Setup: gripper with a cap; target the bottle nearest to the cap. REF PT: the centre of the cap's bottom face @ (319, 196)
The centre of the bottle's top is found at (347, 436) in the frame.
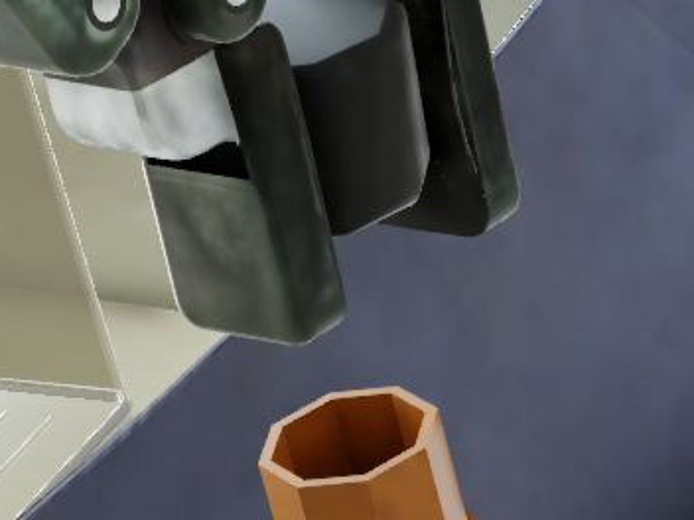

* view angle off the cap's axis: 65.0 deg

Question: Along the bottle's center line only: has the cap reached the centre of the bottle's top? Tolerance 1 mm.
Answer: no
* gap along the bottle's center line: 31 mm
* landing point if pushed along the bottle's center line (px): (381, 424)

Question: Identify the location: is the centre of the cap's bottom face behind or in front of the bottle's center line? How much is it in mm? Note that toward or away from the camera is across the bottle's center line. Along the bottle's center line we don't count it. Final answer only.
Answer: behind, 1 mm

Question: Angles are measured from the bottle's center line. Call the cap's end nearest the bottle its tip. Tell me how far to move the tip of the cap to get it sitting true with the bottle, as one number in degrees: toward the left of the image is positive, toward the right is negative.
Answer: -4.4°

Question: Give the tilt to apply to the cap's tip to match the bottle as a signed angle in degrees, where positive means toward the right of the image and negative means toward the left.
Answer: +4.4°

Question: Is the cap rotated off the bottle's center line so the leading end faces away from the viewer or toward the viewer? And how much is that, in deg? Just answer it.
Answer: toward, 2.5 deg
